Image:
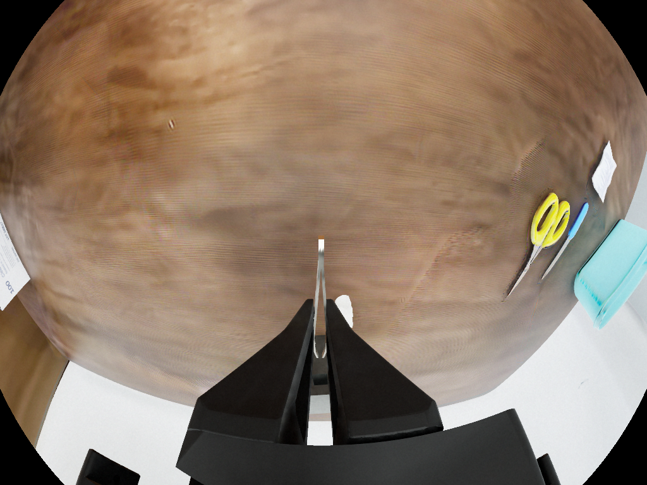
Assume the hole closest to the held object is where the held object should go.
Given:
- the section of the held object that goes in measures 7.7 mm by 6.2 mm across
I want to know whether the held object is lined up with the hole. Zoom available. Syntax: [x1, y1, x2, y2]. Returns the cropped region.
[260, 310, 360, 410]
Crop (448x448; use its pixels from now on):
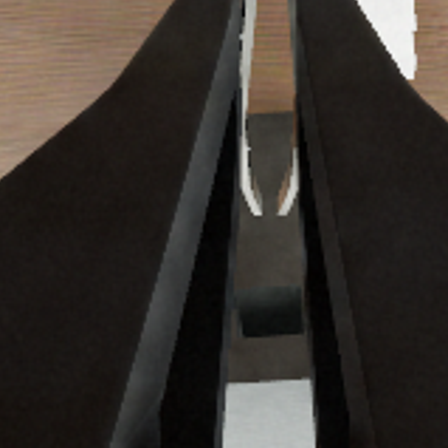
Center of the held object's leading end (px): (269, 206)
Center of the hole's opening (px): (268, 311)
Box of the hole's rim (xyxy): [234, 284, 304, 338]
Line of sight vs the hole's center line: 25.0 degrees
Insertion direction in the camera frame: [0.04, 0.84, 0.55]
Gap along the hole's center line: 36.9 mm
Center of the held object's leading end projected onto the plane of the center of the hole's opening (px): (282, 319)
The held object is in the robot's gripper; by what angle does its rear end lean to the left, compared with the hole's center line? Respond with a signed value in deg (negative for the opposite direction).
-3.0
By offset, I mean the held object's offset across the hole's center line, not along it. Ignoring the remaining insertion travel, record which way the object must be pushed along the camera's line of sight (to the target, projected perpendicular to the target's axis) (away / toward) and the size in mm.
Away, 1.8 mm
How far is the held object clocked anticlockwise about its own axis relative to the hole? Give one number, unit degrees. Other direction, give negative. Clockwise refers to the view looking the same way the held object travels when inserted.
-2.4
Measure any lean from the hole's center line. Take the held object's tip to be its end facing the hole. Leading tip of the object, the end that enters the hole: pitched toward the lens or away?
Away
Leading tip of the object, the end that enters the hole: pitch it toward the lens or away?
Toward the lens
